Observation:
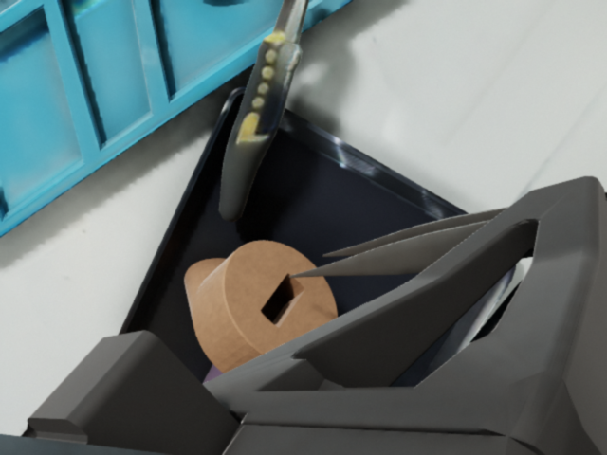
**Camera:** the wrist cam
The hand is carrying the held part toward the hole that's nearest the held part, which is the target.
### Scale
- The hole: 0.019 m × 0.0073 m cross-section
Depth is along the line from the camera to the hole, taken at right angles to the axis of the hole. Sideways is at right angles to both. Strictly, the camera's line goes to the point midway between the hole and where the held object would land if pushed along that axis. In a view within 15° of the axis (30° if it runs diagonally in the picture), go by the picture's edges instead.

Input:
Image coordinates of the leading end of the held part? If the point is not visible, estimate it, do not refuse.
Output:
(306, 266)
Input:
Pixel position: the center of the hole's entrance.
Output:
(283, 299)
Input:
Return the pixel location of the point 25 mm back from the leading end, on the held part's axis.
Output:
(361, 257)
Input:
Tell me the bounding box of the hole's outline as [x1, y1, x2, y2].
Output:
[259, 272, 305, 328]
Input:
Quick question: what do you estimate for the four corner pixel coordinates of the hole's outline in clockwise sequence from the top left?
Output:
(288, 272), (305, 288), (278, 328), (259, 311)
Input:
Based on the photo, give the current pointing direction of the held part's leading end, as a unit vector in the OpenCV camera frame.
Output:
[-0.57, 0.14, 0.81]
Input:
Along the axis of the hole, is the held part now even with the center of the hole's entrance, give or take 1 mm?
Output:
no
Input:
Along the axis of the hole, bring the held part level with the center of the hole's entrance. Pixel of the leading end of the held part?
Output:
(284, 283)
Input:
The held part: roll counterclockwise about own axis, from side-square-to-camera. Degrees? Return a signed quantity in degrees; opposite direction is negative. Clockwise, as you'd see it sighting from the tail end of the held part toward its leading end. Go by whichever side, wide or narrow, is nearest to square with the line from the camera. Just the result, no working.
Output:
18.8
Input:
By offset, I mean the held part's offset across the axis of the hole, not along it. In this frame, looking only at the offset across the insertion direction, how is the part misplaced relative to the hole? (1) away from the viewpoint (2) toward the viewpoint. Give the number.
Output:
1
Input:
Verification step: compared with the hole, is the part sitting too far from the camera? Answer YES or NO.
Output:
YES
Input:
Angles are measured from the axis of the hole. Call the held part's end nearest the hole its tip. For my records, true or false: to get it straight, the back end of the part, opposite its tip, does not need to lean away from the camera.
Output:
False
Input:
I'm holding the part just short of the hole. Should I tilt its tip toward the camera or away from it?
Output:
Toward the camera.
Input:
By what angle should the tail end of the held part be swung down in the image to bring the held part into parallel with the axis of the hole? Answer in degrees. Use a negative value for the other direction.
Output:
-16.6
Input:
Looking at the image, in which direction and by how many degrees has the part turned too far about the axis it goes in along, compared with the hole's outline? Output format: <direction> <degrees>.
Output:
clockwise 14.8
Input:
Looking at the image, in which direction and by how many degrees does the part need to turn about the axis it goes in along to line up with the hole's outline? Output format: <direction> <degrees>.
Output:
counterclockwise 14.8
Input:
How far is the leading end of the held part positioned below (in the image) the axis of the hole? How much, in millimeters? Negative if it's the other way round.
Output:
-3.5
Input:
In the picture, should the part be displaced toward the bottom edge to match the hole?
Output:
Yes
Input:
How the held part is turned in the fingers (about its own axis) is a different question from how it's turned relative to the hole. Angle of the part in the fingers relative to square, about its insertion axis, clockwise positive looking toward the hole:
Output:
+16.5°
